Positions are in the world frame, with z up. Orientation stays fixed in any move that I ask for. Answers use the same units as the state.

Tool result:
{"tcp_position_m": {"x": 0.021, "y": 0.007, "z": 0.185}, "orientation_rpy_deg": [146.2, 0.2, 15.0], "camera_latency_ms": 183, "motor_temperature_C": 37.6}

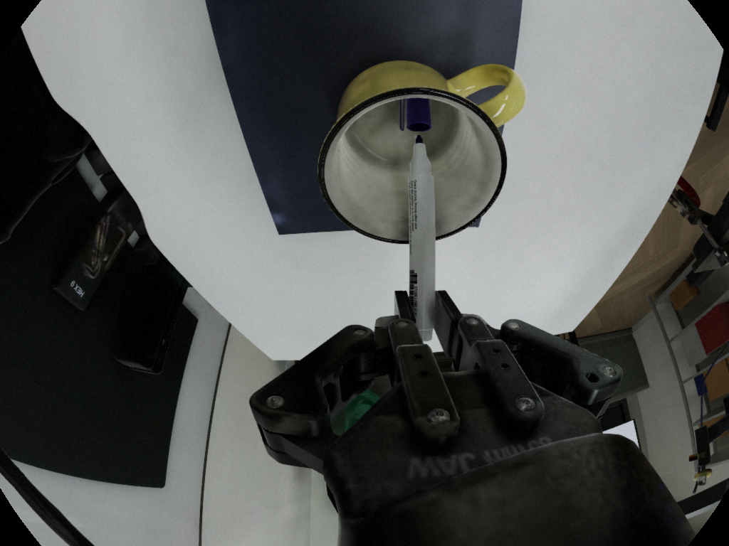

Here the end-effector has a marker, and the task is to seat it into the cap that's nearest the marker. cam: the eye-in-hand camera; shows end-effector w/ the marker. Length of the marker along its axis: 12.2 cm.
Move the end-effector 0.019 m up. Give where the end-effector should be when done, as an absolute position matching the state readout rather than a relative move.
{"x": 0.021, "y": 0.007, "z": 0.204}
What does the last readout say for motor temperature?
37.6 C
